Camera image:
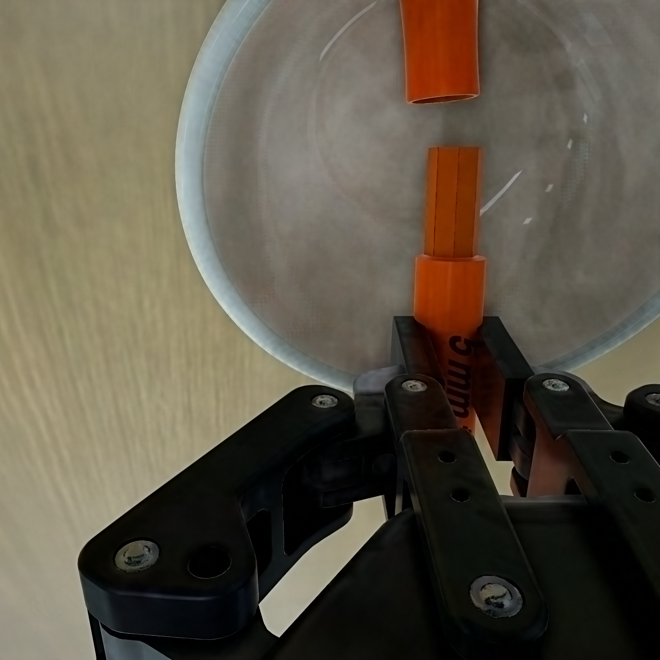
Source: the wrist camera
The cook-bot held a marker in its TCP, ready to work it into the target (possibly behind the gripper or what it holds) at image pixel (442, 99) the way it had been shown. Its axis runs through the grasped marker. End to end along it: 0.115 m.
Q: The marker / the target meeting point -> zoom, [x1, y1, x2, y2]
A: [260, 30, 570, 340]
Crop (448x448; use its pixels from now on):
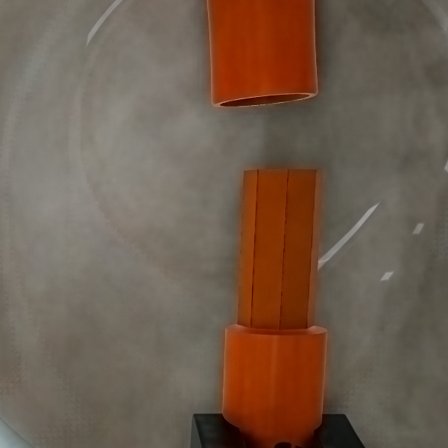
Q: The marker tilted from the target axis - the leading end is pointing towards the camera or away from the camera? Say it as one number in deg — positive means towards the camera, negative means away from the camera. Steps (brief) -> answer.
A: Leading end at (283, 170)
30 mm back along its center line: (274, 345)
If it were straight, that would be at (289, 344)
The difference has a component of 0.6 px towards the camera
At about 0.91 px/mm, that's 0.6 / 0.91 = 0.7 mm
Its back end leans asin(0.7 / 30) = 1° that way, so its leading end points away from the camera
So: -1
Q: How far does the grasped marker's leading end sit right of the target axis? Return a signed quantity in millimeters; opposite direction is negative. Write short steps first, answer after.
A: Leading end at (283, 170), target at (264, 100)
Gap along the axis ≈ 11.7 mm
Pushed straight in, it lands at (281, 98)
Its miss has a component of 16.9 px right
Scale that way ≈ 6.08 px/mm
Offset = 16.9 / 6.08 = 2.8 mm
So: 2.8
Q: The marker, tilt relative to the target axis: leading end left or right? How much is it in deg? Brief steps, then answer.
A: Leading end at (283, 170)
30 mm back along its center line: (274, 345)
If it were straight, that would be at (289, 344)
The difference has a component of 14.6 px left
At about 5.7 px/mm, that's 14.6 / 5.7 = 2.6 mm
Its back end leans asin(2.6 / 30) = 5° that way, so its leading end points right
So: Right, 5°
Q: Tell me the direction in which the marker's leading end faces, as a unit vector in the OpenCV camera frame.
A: [0.00, -0.97, -0.24]
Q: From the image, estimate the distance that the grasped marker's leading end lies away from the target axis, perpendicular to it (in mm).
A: 2.8 mm
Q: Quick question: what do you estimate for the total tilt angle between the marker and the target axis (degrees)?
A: 5°
